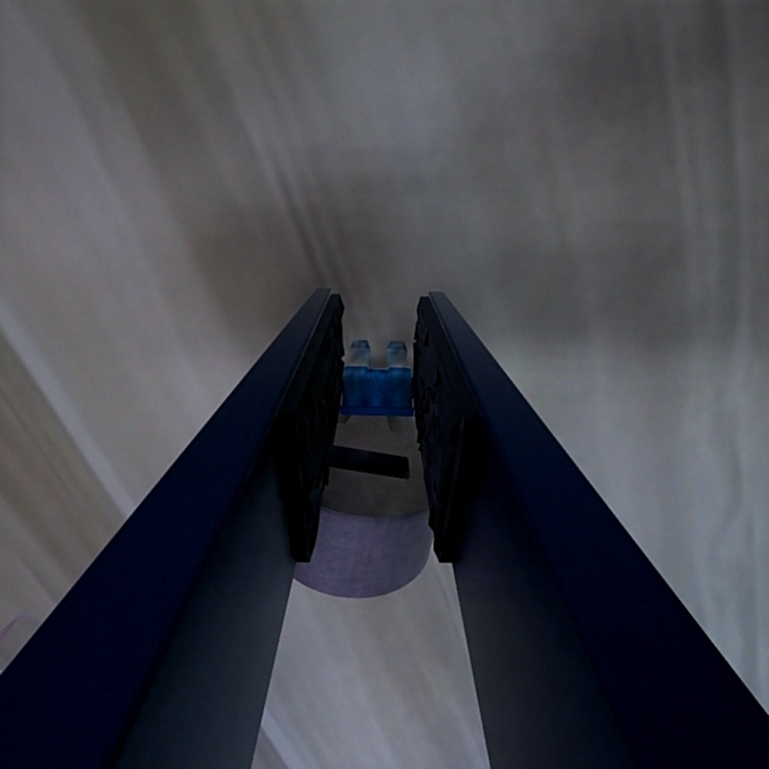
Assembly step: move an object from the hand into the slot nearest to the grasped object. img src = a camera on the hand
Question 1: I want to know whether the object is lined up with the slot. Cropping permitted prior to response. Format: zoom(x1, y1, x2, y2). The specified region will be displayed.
zoom(240, 310, 490, 560)
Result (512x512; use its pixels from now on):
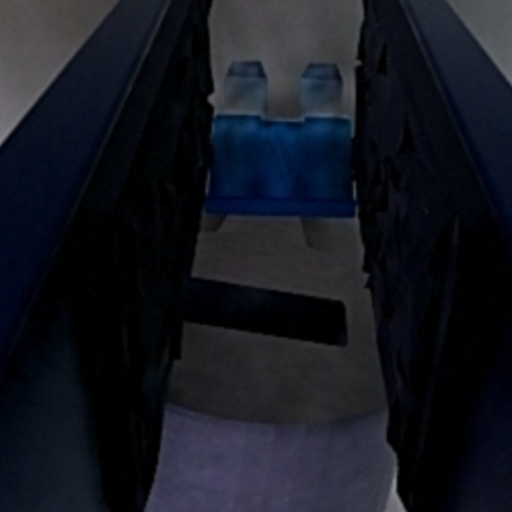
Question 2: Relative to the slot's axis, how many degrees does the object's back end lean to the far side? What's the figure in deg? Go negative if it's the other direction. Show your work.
If it were straight, the object would be seen about 67° from end-on
It's seen about 76° from end-on
Its back end leans 76 - 67 = 9° to the far side, so its leading end points to the near side
So: +9
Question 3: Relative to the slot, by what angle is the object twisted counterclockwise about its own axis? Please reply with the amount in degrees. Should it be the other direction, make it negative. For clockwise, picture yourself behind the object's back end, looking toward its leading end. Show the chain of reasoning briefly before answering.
Across its leading end, its midline runs from [205, 209] to [354, 213]
Matched to the slot, that would run from [205, 209] to [355, 213]
So it's rolled about 2° counterclockwise
So: +2
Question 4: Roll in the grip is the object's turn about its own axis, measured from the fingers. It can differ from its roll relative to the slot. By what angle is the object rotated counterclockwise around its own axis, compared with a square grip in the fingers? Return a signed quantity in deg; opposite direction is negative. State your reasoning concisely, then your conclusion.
Across its leading end, its midline runs from [205, 209] to [354, 213]
Square in the fingers, that would run from [205, 209] to [354, 213]
So it's rolled about 0°
So: 0
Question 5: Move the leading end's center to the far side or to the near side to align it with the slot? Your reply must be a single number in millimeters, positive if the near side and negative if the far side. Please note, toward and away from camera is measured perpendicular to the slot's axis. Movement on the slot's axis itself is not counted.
+3.6
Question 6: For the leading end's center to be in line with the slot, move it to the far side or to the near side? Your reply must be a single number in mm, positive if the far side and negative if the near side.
-3.6
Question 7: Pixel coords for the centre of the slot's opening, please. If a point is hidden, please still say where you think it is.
[251, 308]
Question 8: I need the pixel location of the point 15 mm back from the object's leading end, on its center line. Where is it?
[283, 93]
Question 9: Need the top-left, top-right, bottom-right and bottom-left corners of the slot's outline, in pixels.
[163, 272], [345, 301], [348, 347], [145, 315]
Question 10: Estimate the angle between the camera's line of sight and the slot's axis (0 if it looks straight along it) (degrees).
60°
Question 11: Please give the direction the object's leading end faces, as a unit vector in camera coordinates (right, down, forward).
[-0.03, 0.99, 0.17]
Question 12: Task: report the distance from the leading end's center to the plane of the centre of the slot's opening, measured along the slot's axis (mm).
12.3 mm
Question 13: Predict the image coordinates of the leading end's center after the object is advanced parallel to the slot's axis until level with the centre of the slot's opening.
[265, 296]
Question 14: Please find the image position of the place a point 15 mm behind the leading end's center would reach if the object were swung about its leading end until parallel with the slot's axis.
[300, 98]
